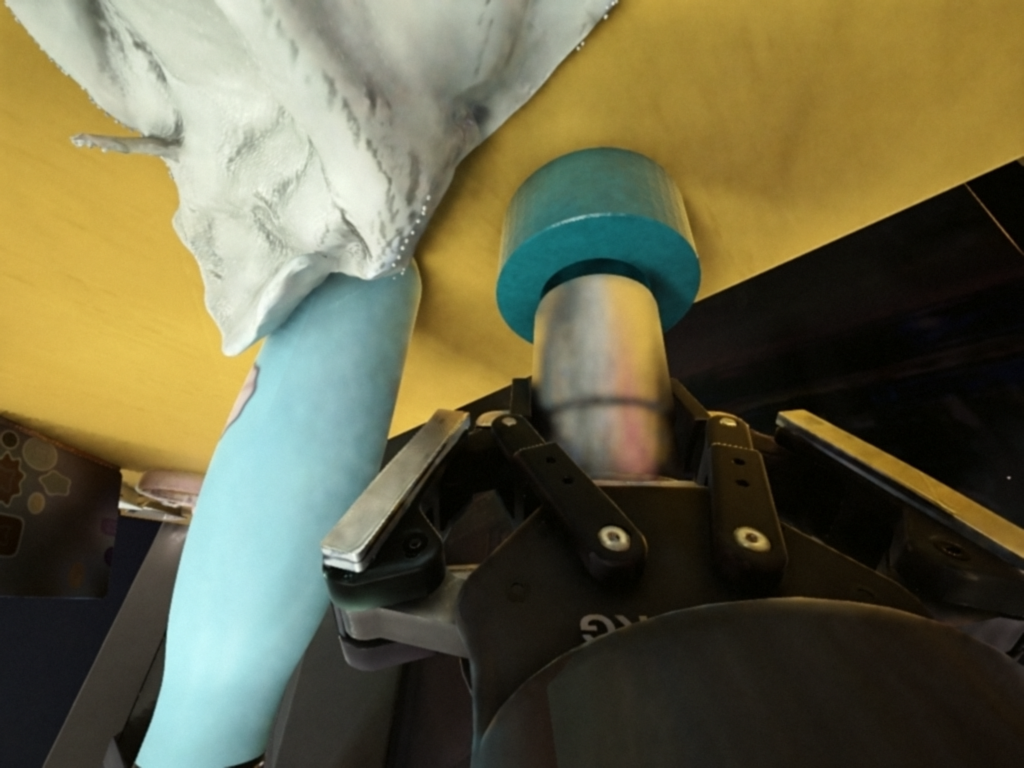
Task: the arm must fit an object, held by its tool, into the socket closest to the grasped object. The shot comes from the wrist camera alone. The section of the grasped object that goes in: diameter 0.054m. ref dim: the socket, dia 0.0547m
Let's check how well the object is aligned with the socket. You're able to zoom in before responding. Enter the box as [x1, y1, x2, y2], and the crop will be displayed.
[320, 130, 820, 630]
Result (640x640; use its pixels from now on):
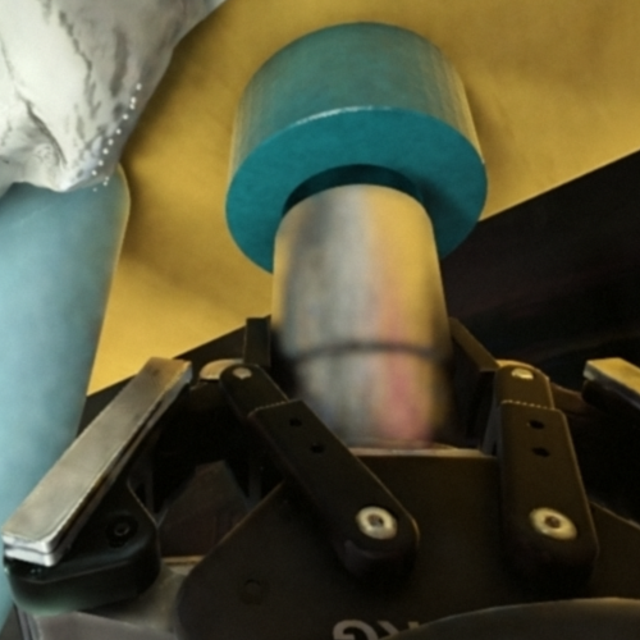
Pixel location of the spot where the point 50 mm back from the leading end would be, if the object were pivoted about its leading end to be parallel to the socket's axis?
[359, 355]
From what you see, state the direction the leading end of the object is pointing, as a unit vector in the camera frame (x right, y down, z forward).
[0.05, -0.89, 0.45]
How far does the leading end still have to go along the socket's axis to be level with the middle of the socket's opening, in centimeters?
1.81 cm
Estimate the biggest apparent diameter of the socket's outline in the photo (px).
143 px
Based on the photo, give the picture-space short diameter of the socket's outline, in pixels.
95 px
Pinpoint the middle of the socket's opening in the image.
[350, 218]
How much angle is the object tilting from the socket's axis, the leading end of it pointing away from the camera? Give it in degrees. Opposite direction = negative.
-4
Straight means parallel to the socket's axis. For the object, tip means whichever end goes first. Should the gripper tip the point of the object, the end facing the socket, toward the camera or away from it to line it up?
Away from it
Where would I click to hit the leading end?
[350, 229]
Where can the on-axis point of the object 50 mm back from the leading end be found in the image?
[358, 360]
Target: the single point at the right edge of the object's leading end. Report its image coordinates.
[423, 222]
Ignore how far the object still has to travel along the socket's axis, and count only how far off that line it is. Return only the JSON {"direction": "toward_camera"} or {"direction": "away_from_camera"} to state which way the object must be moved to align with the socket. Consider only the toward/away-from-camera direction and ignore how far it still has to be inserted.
{"direction": "away_from_camera"}
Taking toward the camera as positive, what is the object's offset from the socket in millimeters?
14.0 mm
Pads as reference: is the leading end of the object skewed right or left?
Right
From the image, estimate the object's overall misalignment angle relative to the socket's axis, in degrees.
4 deg
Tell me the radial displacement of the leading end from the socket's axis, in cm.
1.40 cm
